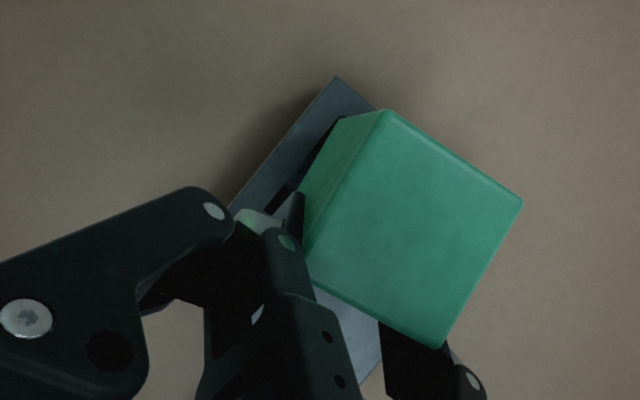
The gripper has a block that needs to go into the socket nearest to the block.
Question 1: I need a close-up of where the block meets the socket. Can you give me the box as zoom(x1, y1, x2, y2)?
zoom(190, 50, 490, 350)
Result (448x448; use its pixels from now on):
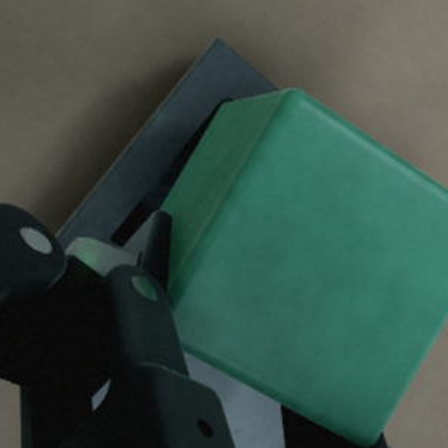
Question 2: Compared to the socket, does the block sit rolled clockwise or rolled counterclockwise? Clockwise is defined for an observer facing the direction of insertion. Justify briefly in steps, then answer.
Across its leading end, its midline runs from (203, 325) to (304, 153)
Matched to the socket, that would run from (192, 318) to (315, 161)
So it's rolled about 8° counterclockwise
So: counterclockwise
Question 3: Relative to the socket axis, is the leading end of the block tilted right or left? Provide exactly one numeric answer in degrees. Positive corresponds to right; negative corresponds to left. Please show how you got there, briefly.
Leading end at (254, 239)
30 mm back along its center line: (296, 259)
If it were straight, that would be at (283, 259)
The difference has a component of 13.0 px right
At about 4.74 px/mm, that's 13.0 / 4.74 = 2.7 mm
Its tail end leans asin(2.7 / 30) = 5° that way, so its leading end points left
So: -5
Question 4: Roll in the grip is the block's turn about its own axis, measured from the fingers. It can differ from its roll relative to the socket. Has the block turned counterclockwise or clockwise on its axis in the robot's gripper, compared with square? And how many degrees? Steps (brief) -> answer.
Across its leading end, its midline runs from (203, 325) to (304, 153)
Square in the fingers, that would run from (193, 318) to (314, 161)
So it's rolled about 7° counterclockwise
So: counterclockwise, 7°
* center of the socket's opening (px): (239, 230)
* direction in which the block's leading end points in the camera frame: [-0.21, -0.11, 0.97]
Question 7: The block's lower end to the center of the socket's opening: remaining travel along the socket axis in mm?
Unclear when looking along the axis: probably 0 to 19 mm. A look from the side would settle it.
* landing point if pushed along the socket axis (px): (246, 234)
